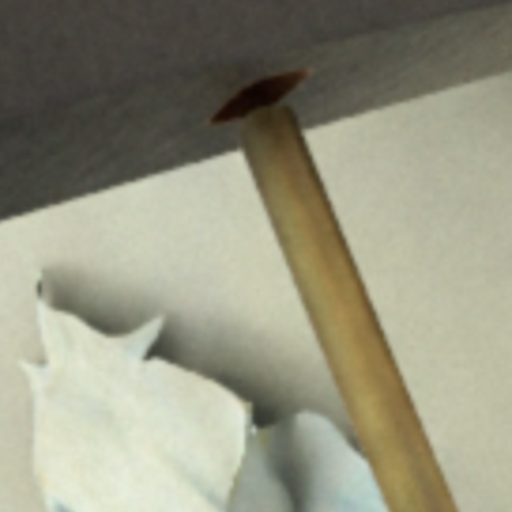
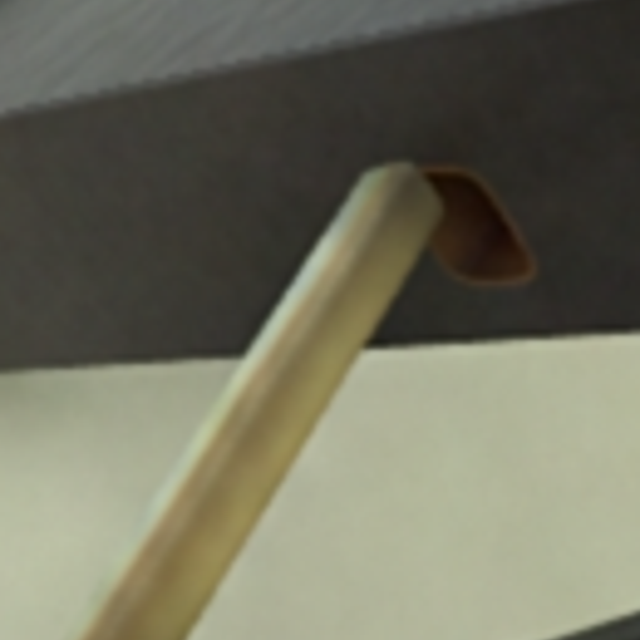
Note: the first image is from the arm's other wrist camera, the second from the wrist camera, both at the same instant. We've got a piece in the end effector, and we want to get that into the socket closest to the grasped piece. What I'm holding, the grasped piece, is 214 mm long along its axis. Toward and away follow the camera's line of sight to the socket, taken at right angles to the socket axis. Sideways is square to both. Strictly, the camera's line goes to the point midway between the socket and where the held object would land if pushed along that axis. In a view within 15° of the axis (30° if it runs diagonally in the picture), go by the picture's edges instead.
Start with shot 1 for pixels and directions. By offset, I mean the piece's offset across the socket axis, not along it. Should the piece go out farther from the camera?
No
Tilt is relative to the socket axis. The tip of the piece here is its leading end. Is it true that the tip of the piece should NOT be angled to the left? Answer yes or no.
no
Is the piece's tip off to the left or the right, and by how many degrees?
The right, 4.7°
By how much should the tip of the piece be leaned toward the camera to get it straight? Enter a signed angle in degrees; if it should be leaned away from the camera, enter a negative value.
9.1°
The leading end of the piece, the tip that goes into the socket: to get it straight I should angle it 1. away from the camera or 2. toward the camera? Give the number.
2
